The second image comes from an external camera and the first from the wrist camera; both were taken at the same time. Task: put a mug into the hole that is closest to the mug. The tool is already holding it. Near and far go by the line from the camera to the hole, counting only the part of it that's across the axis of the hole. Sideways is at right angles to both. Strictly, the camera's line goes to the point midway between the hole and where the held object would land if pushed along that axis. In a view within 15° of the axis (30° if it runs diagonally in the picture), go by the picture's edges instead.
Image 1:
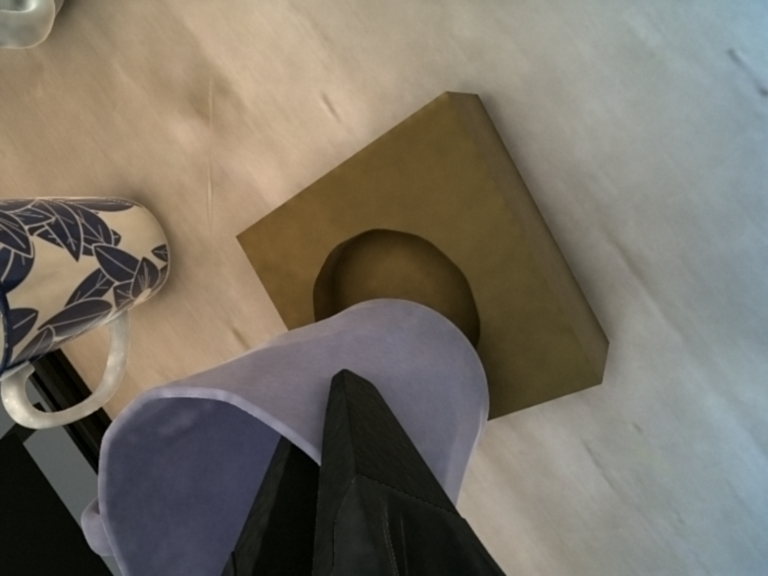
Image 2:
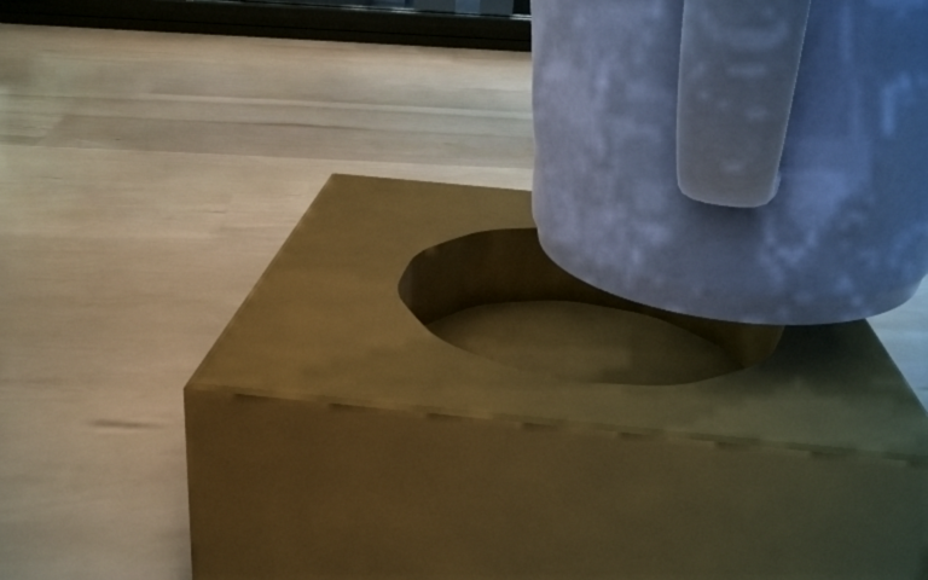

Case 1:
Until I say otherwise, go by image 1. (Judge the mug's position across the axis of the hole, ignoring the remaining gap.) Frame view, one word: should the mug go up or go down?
up
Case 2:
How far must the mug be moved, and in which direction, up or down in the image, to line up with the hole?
21 mm up
